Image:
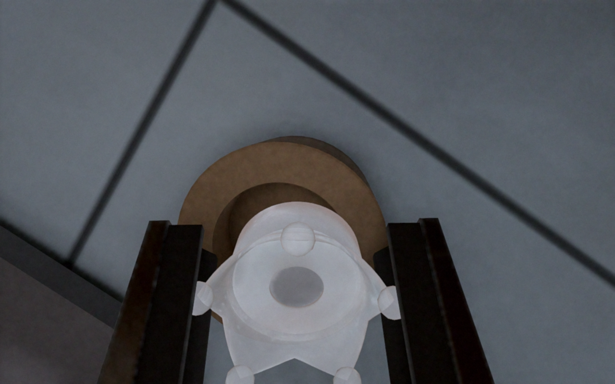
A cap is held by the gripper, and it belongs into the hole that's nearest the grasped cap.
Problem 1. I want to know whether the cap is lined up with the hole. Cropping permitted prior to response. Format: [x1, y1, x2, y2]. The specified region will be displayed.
[180, 90, 470, 380]
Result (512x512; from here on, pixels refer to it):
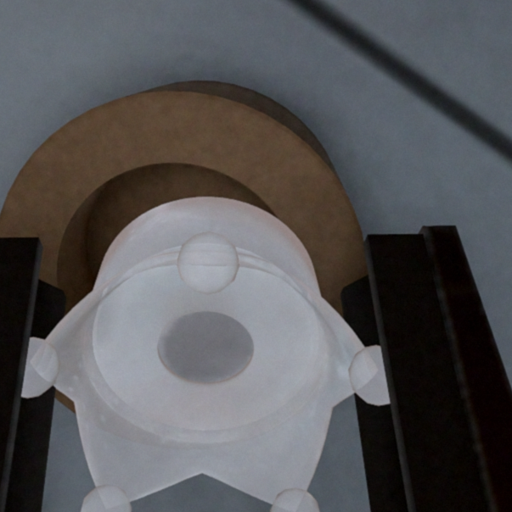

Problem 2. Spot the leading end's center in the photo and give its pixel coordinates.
(207,294)

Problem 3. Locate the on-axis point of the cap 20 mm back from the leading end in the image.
(205,371)

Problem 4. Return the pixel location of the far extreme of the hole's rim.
(138,385)

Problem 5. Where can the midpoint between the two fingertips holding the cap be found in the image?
(204,258)

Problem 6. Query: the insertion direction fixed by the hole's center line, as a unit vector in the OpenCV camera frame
[0.08, -0.20, 0.98]

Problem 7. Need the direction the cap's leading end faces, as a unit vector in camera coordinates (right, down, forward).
[-0.01, -0.40, 0.92]

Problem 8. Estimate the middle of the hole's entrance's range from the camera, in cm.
11.8 cm

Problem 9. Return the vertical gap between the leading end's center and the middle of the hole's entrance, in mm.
5.0

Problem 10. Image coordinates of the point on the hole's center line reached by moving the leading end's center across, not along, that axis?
(171,292)

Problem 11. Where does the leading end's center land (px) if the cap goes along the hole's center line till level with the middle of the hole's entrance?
(210,284)

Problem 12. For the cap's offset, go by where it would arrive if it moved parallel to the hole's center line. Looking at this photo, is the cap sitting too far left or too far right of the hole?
It's sitting too far right.

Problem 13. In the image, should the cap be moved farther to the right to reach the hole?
No

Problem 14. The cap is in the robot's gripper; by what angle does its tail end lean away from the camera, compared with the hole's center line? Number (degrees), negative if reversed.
10

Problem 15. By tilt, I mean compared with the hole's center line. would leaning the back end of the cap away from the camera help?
no

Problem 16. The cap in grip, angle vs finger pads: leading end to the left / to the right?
right
